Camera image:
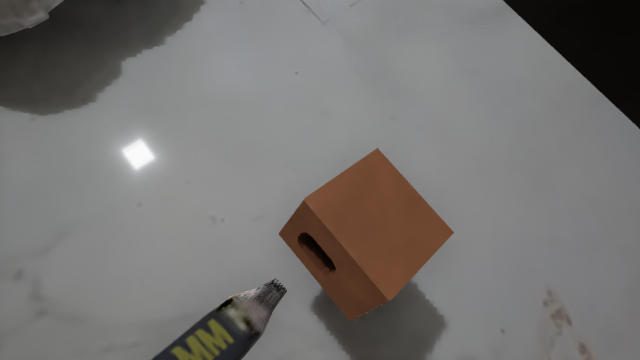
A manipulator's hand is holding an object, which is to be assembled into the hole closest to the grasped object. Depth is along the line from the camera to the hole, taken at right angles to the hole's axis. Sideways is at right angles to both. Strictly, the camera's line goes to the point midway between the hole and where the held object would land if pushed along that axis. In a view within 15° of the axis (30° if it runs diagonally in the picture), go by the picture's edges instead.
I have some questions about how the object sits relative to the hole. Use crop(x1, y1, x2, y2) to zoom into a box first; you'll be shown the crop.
crop(190, 170, 380, 360)
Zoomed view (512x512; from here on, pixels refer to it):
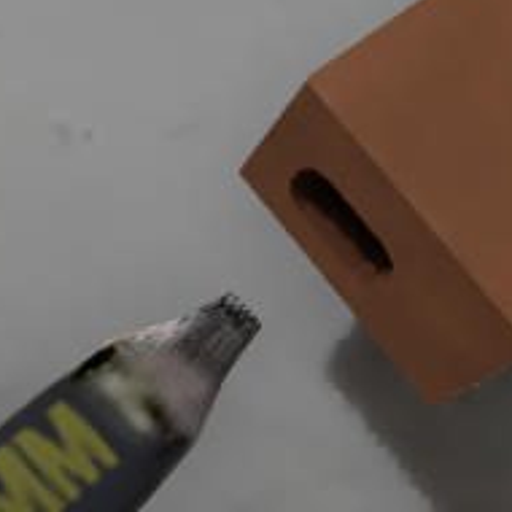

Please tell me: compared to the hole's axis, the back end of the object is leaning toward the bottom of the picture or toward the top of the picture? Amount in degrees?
Down, 1°

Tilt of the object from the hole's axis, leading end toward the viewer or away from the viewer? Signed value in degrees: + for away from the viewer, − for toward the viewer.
-2

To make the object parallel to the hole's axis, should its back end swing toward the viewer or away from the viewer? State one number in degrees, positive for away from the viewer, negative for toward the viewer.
-2

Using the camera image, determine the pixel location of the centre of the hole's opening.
(340, 228)

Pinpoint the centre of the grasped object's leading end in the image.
(246, 309)

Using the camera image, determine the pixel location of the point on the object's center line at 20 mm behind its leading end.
(82, 451)

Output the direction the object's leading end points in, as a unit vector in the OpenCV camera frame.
[0.67, -0.49, 0.56]

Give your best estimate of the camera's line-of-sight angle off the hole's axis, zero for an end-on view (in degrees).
60°

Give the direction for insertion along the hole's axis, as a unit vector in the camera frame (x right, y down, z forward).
[0.67, -0.45, 0.59]

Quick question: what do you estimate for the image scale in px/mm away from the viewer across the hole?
4.8

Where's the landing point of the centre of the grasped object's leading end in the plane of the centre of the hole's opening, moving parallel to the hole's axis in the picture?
(342, 229)

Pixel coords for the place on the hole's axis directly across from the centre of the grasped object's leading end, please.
(243, 307)
